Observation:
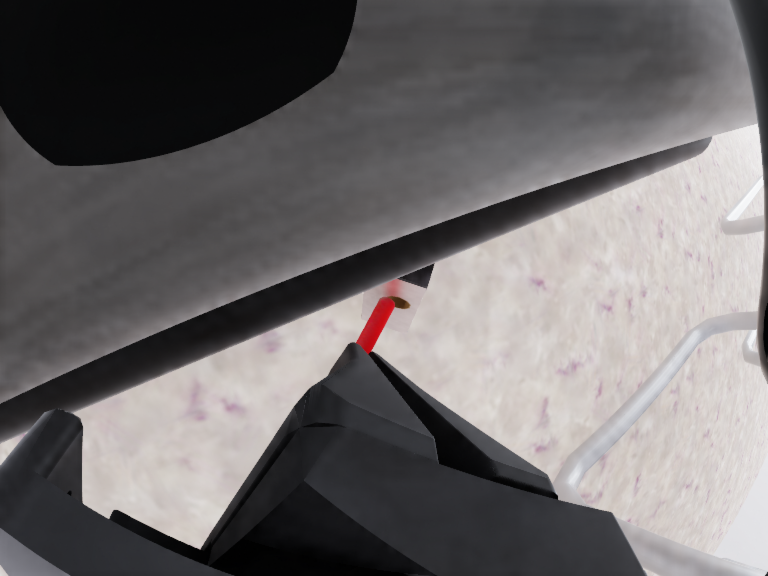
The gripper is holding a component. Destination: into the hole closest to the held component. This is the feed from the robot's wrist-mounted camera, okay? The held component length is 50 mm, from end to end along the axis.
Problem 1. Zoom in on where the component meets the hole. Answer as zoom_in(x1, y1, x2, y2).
zoom_in(350, 270, 460, 380)
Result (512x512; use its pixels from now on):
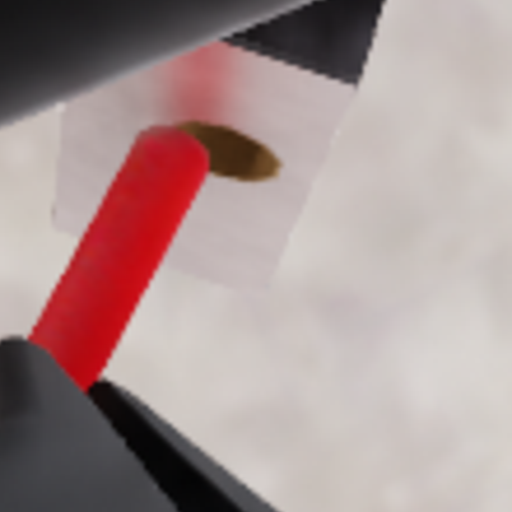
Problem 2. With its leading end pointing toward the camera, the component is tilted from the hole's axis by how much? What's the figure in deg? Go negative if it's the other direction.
7
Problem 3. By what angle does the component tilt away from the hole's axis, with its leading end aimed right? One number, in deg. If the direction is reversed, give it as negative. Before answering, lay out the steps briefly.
Leading end at (183,134)
10 mm back along its center line: (124,246)
If it were straight, that would be at (143,249)
The difference has a component of 19.8 px left
At about 13.31 px/mm, that's 19.8 / 13.31 = 1.5 mm
Its back end leans asin(1.5 / 10) = 9° that way, so its leading end points right
=> 9
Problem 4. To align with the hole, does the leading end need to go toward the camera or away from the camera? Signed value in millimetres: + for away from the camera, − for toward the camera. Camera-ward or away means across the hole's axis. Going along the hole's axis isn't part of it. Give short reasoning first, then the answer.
Leading end at (183,134), hole at (223,152)
Gap along the axis ≈ 1.1 mm
Pushed straight in, it lands at (188,122)
Its miss has a component of 17.1 px toward the camera
Scale that way ≈ 5.37 px/mm
Offset = 17.1 / 5.37 = 3.2 mm
=> 3.2
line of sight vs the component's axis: 73°
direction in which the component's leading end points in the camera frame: [0.46, -0.84, 0.31]
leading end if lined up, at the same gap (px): (219,164)
